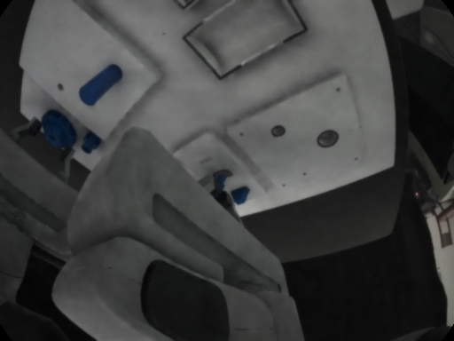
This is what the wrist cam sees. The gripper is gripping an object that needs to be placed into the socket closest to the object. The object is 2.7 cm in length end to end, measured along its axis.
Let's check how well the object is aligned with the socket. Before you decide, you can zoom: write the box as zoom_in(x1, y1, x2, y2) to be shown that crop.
zoom_in(170, 130, 270, 230)
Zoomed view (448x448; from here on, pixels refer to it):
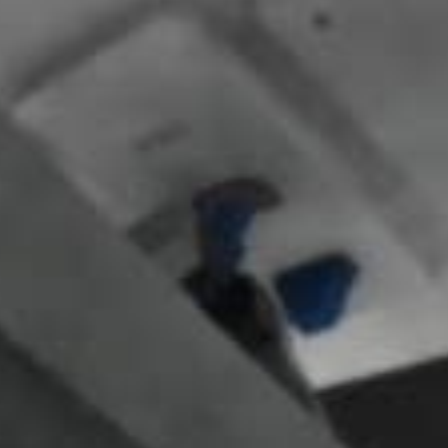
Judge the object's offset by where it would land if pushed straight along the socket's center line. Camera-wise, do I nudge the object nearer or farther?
nearer
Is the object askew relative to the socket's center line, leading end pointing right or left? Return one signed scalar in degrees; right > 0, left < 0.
14
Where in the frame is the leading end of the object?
(223,215)
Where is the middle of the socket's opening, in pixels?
(234,201)
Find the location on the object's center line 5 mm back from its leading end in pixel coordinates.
(216,230)
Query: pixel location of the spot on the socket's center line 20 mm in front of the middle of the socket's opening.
(225,268)
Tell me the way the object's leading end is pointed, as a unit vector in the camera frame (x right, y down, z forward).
[0.33, -0.73, 0.60]
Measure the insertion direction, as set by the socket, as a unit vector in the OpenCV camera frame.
[0.08, -0.77, 0.64]
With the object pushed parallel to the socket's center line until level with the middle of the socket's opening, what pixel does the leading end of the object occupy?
(224,206)
